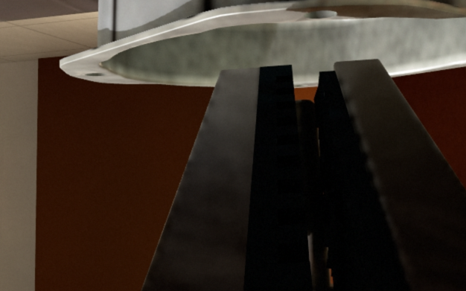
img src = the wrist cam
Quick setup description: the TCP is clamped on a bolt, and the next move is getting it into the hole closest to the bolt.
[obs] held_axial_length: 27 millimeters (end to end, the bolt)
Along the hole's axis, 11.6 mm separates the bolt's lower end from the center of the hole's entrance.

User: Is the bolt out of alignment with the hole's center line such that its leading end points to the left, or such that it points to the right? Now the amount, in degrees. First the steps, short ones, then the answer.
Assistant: Leading end at (301, 101)
20 mm back along its center line: (312, 249)
If it were straight, that would be at (309, 247)
The difference has a component of 2.5 px to the right
At about 7.41 px/mm, that's 2.5 / 7.41 = 0.3 mm
Its back end leans asin(0.3 / 20) = 1° that way, so its leading end points to the left
Answer: 1° left

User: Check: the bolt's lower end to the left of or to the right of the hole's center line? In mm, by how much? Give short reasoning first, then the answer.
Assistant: Leading end at (301, 101), hole at (320, 14)
Gap along the axis ≈ 11.6 mm
Pushed straight in, it lands at (296, 21)
Its miss has a component of 24.7 px to the left
Scale that way ≈ 7.03 px/mm
Offset = 24.7 / 7.03 = 3.5 mm
Answer: 3.5 mm left

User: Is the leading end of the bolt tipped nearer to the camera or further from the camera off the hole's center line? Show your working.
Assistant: If it were straight, the bolt would be seen about 86° from end-on
It's seen about 80° from end-on
Its back end leans 86 - 80 = 6° nearer to the camera, so its leading end points further from the camera
Answer: Further

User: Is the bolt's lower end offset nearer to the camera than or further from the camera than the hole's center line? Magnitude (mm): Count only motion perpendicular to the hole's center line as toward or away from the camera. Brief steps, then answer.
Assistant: Leading end at (301, 101), hole at (320, 14)
Gap along the axis ≈ 11.6 mm
Pushed straight in, it lands at (296, 21)
Its miss has a component of 5.3 px further from the camera
Scale that way ≈ 1.56 px/mm
Offset = 5.3 / 1.56 = 3.4 mm
Answer: 3.4 mm further

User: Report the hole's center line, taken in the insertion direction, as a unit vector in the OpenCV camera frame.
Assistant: [-0.05, -0.99, 0.16]

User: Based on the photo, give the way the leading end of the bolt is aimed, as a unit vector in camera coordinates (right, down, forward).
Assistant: [-0.07, -0.97, 0.25]
